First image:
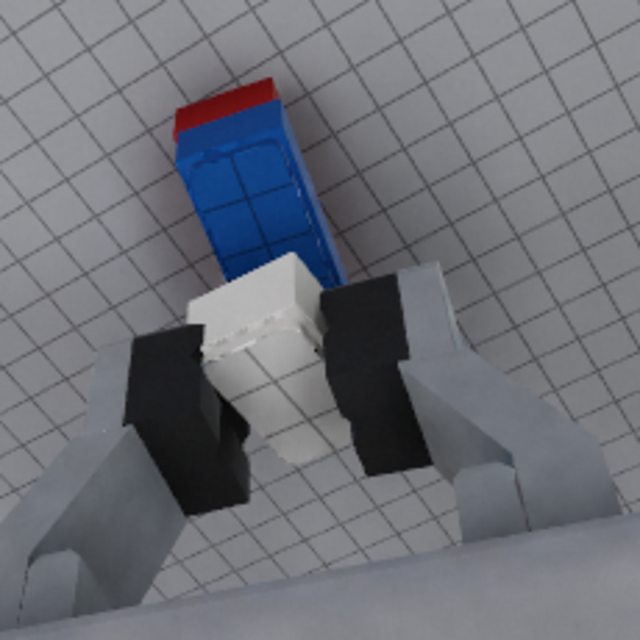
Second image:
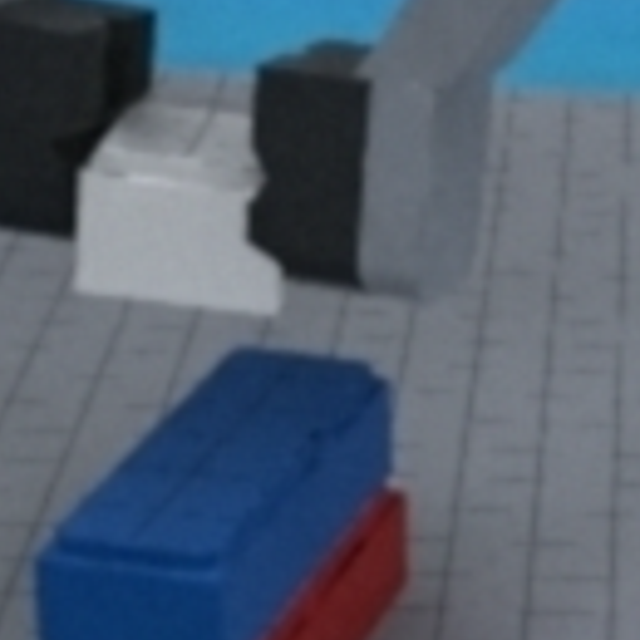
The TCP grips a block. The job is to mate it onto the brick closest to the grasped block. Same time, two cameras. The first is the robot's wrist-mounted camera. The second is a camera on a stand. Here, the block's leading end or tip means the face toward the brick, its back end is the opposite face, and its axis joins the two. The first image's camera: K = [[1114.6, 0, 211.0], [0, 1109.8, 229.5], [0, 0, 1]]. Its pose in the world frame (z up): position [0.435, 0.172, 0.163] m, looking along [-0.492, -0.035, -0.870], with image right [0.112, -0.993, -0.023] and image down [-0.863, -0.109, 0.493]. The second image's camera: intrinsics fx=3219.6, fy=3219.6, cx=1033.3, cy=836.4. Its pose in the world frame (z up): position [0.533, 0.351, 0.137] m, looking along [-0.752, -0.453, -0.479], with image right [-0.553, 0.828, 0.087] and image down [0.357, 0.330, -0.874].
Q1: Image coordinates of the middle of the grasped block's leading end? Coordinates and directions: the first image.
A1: (289, 336)

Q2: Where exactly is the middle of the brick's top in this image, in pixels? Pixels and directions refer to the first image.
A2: (285, 290)

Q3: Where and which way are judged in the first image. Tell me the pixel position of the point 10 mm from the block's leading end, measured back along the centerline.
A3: (291, 391)

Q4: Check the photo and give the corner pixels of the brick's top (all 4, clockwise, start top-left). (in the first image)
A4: (182, 171), (278, 139), (377, 396), (290, 420)

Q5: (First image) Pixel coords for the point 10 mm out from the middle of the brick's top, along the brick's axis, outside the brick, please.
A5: (287, 329)

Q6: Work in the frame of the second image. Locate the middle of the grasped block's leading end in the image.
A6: (192, 271)

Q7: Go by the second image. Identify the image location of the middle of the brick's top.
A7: (223, 439)

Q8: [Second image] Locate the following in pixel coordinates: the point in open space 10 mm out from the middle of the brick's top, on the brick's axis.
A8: (219, 329)

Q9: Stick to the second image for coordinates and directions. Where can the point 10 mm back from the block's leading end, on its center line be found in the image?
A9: (200, 152)

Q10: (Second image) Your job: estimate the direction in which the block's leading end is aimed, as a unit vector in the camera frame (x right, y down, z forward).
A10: [-0.15, 0.92, 0.36]

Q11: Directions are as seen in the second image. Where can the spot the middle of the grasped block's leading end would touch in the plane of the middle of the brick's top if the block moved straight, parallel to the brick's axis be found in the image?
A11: (200, 450)

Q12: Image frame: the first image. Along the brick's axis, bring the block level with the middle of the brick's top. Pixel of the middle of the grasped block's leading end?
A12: (284, 271)

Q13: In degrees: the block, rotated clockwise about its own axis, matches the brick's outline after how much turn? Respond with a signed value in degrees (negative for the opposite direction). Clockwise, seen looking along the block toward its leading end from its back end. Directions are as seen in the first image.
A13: 13

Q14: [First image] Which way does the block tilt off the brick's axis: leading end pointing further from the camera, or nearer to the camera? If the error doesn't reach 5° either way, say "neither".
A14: nearer

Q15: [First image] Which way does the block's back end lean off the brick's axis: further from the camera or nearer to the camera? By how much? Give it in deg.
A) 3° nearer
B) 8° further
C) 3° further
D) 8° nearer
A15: B

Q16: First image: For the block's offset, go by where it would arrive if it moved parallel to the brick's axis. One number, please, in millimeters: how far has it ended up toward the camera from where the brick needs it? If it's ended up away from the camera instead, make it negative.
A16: +3.2 mm

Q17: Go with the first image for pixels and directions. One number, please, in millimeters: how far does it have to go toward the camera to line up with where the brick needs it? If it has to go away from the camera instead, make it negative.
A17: -3.2 mm

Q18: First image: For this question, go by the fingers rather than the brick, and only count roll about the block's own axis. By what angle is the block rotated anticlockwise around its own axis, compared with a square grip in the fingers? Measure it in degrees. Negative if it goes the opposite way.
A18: 14
